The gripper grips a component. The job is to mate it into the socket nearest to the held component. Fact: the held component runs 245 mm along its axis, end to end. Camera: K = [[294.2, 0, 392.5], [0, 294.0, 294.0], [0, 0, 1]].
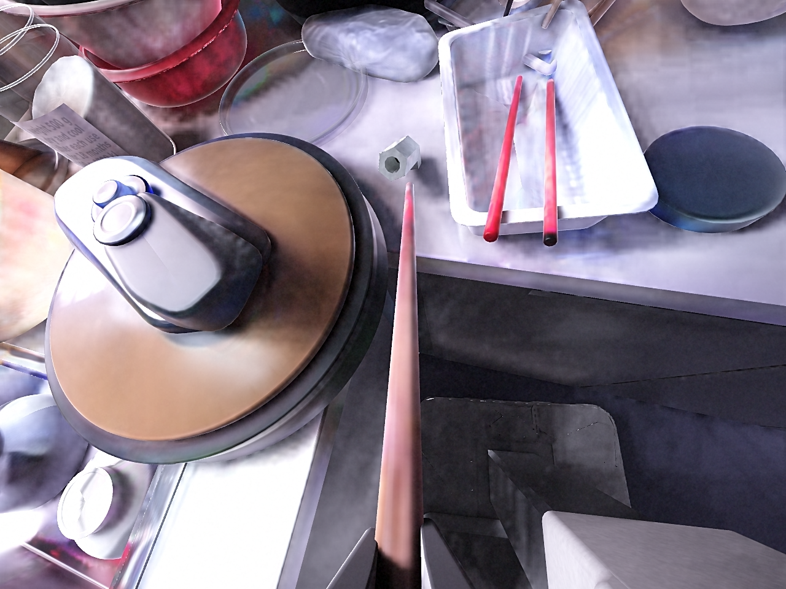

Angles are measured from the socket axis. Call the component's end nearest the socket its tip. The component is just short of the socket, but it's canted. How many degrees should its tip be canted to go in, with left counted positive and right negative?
-12.5°

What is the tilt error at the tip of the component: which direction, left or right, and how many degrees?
Left, 12.5°

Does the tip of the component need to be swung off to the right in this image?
Yes.

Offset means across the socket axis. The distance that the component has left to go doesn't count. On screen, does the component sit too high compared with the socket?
No

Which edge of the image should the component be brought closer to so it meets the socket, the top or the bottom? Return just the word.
top

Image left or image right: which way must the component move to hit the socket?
Image left
